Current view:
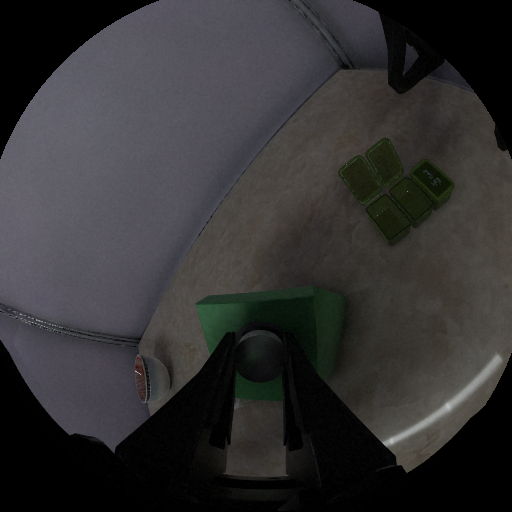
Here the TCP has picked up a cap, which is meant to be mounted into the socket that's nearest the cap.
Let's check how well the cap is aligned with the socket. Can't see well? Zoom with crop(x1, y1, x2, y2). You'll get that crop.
crop(210, 300, 310, 400)
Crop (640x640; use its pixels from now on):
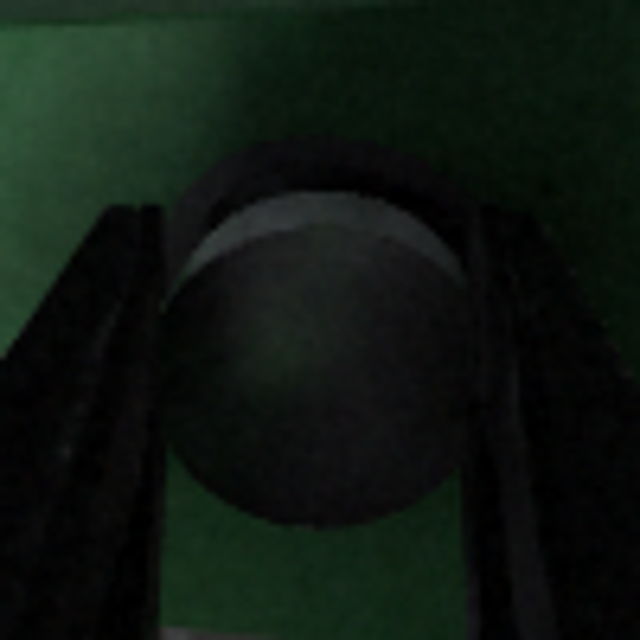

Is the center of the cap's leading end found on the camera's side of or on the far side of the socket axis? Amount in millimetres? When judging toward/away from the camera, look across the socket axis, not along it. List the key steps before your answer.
Leading end at (322, 337), socket at (337, 299)
Gap along the axis ≈ 7.2 mm
Pushed straight in, it lands at (338, 295)
Its miss has a component of 3.7 px towards the camera
Scale that way ≈ 8.06 px/mm
Offset = 3.7 / 8.06 = 0.5 mm
=> Camera's side, 0.5 mm

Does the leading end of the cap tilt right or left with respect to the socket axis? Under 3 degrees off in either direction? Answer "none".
Left

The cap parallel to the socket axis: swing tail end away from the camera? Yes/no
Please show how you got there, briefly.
If it were straight, the cap would be seen about 39° from end-on
It's seen about 19° from end-on
Its tail end leans 39 - 19 = 20° towards the camera, so its leading end points away from the camera
=> Yes

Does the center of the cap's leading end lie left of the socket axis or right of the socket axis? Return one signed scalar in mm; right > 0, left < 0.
0.0
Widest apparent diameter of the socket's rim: 310 px
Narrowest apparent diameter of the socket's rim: 243 px
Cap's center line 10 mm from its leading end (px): (320, 374)
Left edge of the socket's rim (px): (192, 243)
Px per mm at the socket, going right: 10.3
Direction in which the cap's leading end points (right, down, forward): [0.03, 0.19, 0.98]
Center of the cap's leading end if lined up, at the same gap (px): (320, 341)
